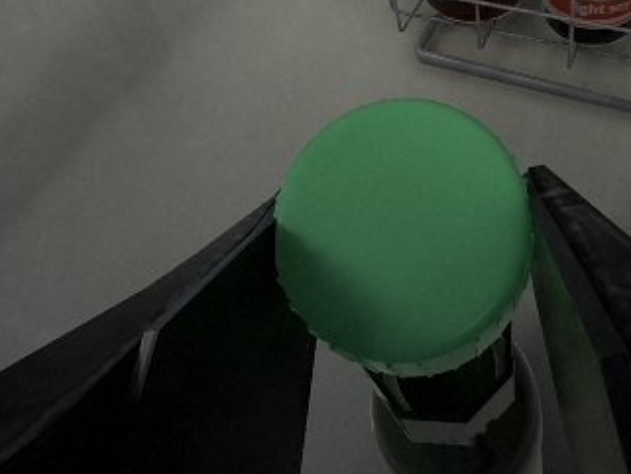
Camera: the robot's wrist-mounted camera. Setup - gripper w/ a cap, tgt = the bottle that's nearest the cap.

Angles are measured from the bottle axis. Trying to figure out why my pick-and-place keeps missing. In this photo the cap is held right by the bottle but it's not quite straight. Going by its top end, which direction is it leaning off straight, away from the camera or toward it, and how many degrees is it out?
Toward the camera, 13°

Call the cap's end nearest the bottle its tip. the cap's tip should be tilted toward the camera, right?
yes

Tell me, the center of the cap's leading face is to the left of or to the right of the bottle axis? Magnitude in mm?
Left, 0.4 mm
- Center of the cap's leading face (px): (412, 245)
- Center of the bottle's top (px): (438, 336)
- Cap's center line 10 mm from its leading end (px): (404, 228)
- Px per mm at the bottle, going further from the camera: 5.3
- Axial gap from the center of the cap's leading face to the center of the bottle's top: 36.9 mm
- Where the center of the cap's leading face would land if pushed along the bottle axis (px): (435, 336)
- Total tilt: 14 degrees
